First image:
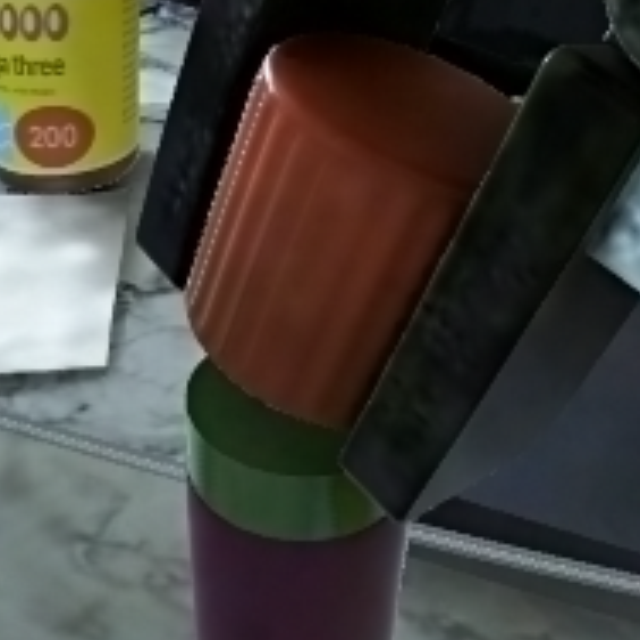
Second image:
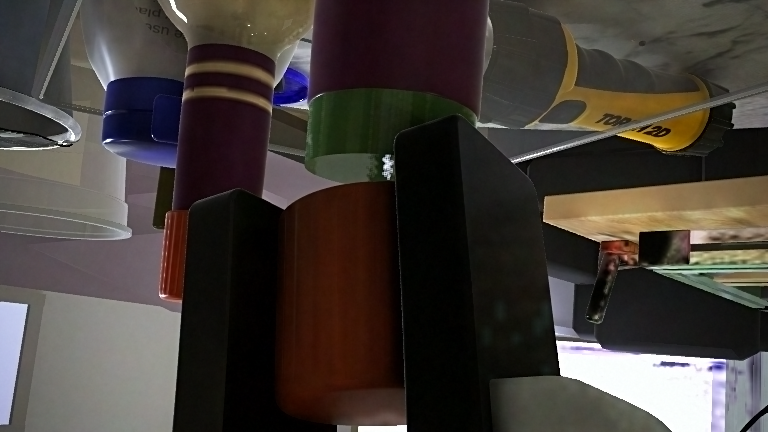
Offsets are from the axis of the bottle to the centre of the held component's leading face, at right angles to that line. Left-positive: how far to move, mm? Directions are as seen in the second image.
-1 mm
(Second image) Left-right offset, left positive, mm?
1 mm
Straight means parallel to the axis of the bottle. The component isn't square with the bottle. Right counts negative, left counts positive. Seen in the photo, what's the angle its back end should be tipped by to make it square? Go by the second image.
6°
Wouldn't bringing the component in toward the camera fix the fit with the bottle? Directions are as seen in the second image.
No
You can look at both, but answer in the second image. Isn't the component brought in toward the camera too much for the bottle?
Yes
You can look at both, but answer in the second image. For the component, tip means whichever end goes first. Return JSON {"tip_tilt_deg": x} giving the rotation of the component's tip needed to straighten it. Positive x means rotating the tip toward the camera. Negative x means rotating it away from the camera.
{"tip_tilt_deg": 15}
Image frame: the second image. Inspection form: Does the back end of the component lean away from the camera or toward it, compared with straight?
The back end leans 15° toward the camera.
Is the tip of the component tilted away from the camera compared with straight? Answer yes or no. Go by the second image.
yes
